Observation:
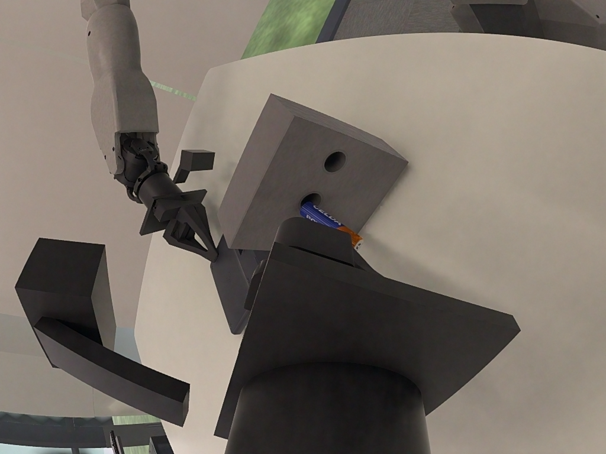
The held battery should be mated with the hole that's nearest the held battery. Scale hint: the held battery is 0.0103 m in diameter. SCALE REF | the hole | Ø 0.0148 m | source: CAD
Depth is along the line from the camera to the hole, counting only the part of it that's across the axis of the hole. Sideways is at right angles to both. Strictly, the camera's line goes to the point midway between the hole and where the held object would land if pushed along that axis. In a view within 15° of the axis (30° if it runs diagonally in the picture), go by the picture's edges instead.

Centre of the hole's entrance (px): x=310, y=202
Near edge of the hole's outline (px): x=306, y=195
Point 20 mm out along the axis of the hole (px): x=325, y=222
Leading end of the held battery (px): x=305, y=208
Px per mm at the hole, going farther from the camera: 1.0
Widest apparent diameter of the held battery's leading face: 16 px
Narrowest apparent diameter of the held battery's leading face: 9 px
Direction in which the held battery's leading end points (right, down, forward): [-0.69, -0.52, 0.51]
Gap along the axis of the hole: 3 mm
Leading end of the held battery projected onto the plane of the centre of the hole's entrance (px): x=303, y=205
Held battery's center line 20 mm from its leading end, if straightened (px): x=319, y=229
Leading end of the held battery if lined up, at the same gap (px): x=312, y=205
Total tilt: 19.3°
